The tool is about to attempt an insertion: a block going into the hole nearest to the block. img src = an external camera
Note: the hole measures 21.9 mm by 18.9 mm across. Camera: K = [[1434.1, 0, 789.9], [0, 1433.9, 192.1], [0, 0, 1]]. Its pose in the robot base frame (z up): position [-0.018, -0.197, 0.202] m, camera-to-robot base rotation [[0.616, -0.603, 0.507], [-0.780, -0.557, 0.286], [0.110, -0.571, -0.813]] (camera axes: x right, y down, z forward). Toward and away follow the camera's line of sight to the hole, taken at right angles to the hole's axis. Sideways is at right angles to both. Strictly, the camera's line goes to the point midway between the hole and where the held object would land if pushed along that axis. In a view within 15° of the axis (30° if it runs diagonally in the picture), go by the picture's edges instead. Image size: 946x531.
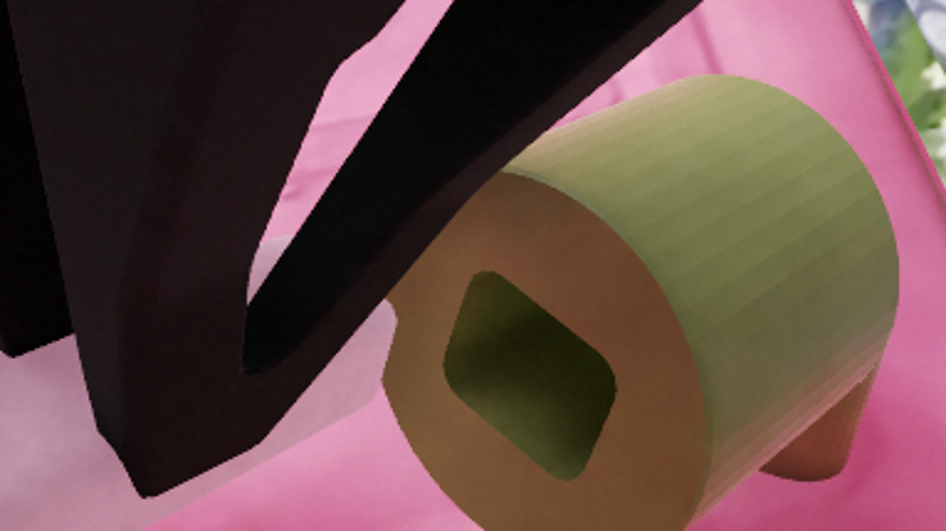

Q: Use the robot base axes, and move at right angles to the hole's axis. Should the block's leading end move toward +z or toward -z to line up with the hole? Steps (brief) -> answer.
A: Move toward the bottom of the picture ≈ 15.5 mm, along [-0.23, -0.85, -0.47]
Move away from the viewer ≈ -3.9 mm, along [-0.38, 0.52, -0.76]
z: 15.5 × -0.47 + -3.9 × -0.76 = -4.3 mm
So: -z

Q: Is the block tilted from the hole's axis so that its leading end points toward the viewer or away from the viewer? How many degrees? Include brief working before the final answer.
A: If it were straight, the block would be seen about 53° from end-on
It's seen about 51° from end-on
Its rear end leans 53 - 51 = 2° toward the viewer, so its leading end points away from the viewer
So: 2° away

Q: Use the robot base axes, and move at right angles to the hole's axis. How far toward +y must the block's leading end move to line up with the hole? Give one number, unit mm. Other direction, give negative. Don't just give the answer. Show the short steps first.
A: Move toward the bottom of the picture ≈ 15.5 mm, along [-0.23, -0.85, -0.47]
Move away from the viewer ≈ -3.9 mm, along [-0.38, 0.52, -0.76]
y: 15.5 × -0.85 + -3.9 × 0.52 = -15.2 mm
So: -15.2

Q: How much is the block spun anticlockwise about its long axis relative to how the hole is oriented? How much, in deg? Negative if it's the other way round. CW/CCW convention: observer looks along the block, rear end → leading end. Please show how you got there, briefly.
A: Across its leading end, its midline runs from [286, 272] to [396, 355]
Matched to the hole, that would run from [287, 269] to [395, 357]
So it's rolled about 2° anticlockwise
So: +2

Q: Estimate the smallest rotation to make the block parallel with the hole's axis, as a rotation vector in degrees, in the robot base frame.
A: [-1, -2, -1]

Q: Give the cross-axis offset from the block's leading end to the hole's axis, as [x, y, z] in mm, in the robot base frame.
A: [-2.1, -15.2, -4.3]

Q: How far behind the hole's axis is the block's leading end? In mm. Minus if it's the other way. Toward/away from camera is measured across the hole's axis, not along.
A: +3.9

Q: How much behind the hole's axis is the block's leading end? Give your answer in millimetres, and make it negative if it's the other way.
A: +3.9
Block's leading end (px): [340, 313]
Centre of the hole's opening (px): [526, 376]
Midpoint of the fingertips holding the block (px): [137, 425]
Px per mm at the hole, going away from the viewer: 6.1
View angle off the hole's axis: 48°
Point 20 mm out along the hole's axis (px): [396, 454]
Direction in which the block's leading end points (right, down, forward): [0.48, -0.28, 0.83]
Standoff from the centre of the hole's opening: 14.8 mm
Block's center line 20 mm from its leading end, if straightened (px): [177, 389]
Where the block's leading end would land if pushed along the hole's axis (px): [440, 266]
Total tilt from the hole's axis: 2°
